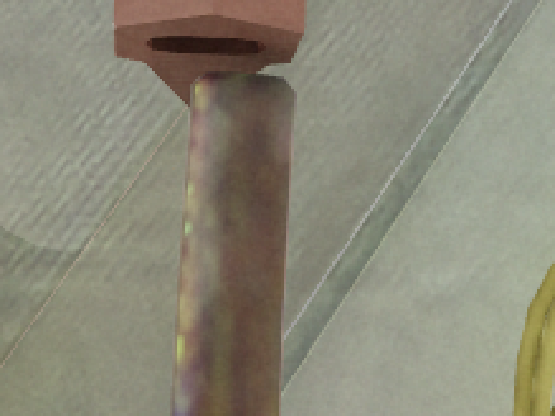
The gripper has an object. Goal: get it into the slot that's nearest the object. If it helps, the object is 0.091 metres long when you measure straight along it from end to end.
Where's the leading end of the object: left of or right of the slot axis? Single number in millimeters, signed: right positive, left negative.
5

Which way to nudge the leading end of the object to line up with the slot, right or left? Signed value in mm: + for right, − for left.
-5

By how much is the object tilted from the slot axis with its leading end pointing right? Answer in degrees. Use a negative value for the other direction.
1

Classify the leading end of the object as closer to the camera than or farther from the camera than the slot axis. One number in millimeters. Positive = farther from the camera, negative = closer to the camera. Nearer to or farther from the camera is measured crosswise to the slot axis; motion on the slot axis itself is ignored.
2

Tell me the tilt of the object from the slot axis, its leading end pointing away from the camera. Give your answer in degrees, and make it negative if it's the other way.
-3
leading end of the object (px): [242, 75]
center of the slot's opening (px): [206, 45]
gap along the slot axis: 3 mm
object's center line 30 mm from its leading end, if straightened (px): [238, 319]
